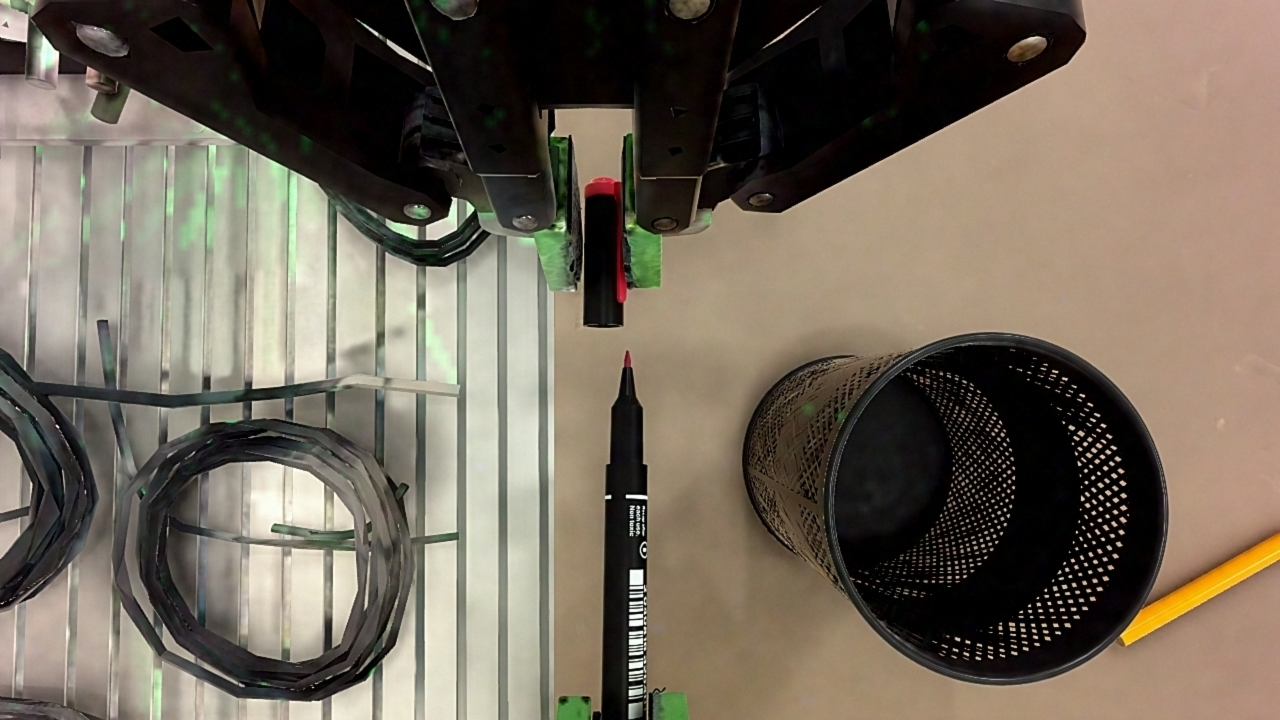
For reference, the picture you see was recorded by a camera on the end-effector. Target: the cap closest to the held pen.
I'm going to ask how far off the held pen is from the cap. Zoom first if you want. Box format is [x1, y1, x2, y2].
[570, 290, 710, 430]
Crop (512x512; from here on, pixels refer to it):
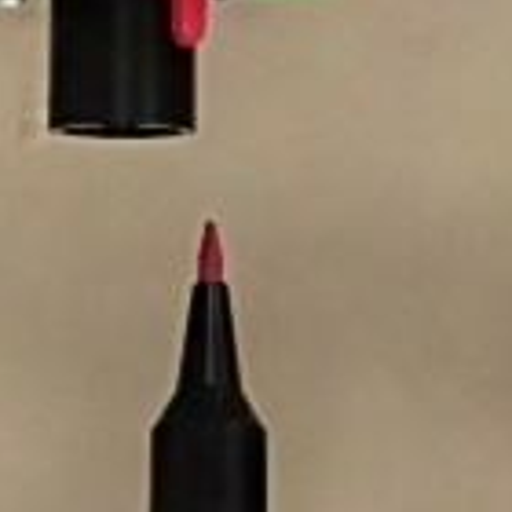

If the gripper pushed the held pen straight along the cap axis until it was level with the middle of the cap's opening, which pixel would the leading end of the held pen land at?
[211, 137]

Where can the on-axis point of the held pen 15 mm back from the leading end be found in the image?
[209, 418]

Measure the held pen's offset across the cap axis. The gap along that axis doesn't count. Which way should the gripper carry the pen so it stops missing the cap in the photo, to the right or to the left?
It should carry it to the left.

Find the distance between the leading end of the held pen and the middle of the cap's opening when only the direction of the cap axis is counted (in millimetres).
6.1

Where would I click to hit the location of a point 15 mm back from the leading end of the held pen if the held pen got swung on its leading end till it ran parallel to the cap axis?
[210, 423]

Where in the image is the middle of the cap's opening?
[122, 132]

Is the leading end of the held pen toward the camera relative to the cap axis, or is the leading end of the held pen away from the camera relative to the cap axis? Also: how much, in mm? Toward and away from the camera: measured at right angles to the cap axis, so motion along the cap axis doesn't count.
Hard to tell from this view: somewhere between 4.0 mm toward and 8.0 mm away. A closer look or another angle would help.

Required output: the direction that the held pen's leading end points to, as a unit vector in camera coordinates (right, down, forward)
[0.00, -0.96, 0.28]

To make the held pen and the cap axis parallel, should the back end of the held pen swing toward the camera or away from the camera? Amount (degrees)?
14° away

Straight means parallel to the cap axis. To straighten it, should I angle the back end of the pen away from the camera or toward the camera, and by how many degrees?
Away from the camera, 14 degrees

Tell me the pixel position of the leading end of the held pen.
[211, 220]
